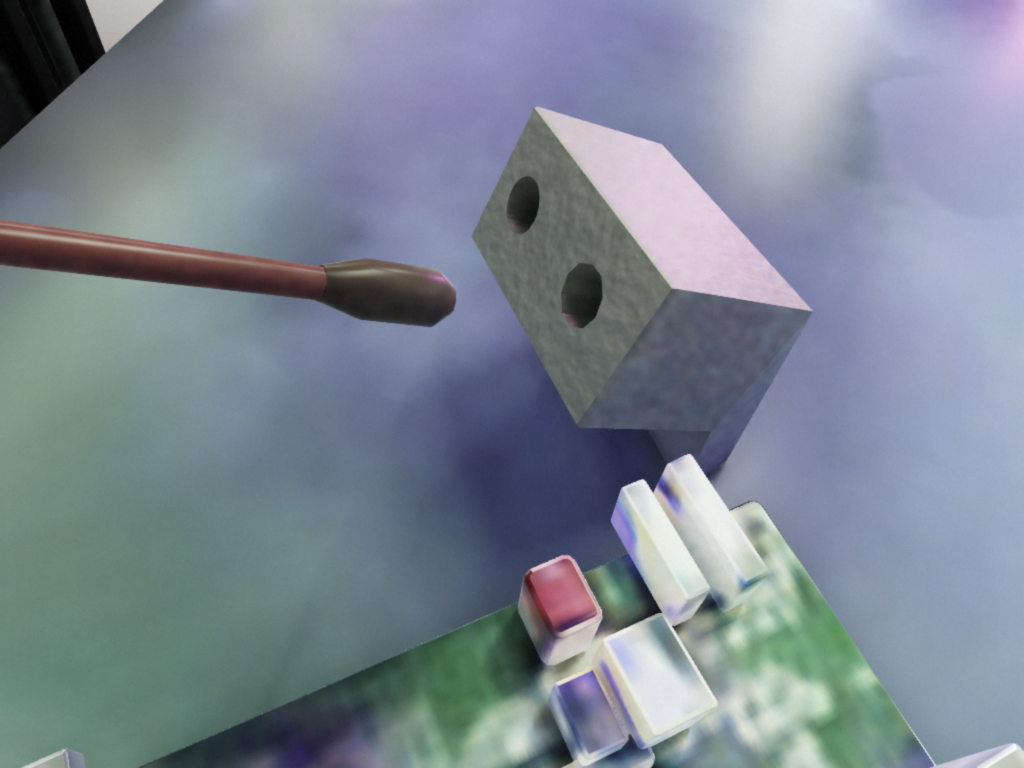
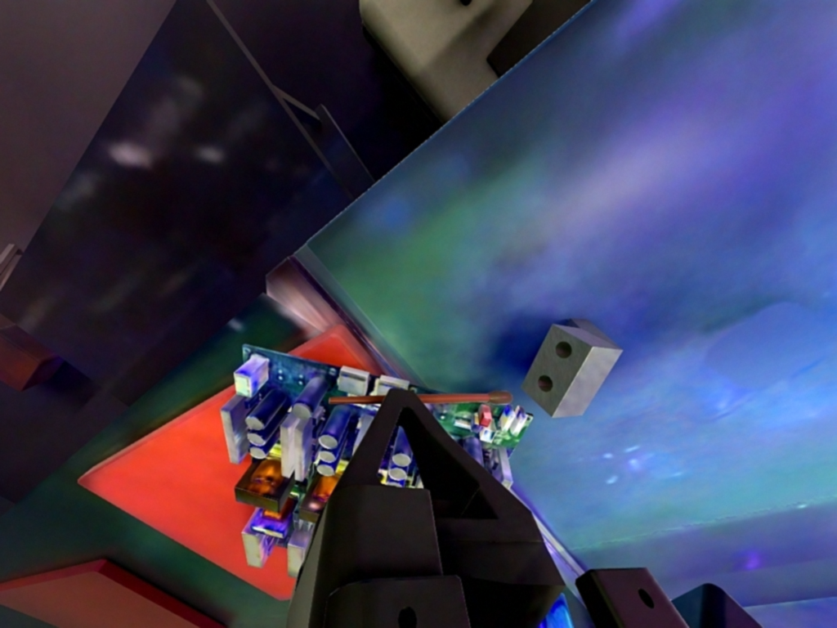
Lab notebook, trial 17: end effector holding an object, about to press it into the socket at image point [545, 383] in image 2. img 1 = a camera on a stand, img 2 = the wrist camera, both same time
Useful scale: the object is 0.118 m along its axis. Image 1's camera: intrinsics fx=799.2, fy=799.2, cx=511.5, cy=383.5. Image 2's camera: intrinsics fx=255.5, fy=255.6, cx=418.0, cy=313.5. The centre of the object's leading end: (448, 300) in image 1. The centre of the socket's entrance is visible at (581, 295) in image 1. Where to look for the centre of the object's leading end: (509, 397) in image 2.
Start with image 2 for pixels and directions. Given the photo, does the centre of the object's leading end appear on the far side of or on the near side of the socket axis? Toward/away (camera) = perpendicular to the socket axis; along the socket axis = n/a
far side

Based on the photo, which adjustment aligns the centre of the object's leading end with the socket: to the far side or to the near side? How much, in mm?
near side, 4.3 mm

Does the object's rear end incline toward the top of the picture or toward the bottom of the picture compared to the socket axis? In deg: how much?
0°

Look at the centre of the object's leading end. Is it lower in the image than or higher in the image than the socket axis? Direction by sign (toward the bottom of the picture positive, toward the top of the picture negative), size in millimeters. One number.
9.2

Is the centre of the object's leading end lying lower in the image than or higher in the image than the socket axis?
lower

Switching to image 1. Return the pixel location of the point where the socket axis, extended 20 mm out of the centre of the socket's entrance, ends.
(488, 281)

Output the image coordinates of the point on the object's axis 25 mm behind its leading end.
(283, 278)

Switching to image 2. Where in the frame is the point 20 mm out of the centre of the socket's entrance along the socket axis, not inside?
(526, 383)

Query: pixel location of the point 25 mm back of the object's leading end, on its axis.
(481, 397)

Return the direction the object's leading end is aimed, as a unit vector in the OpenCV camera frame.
[0.89, 0.13, 0.44]

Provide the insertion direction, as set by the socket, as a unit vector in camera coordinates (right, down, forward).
[0.89, 0.12, 0.45]

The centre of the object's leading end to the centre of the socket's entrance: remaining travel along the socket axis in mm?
32.4 mm

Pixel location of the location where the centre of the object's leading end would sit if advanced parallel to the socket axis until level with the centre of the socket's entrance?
(541, 396)

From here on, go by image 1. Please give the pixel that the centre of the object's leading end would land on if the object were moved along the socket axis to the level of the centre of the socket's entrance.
(611, 320)
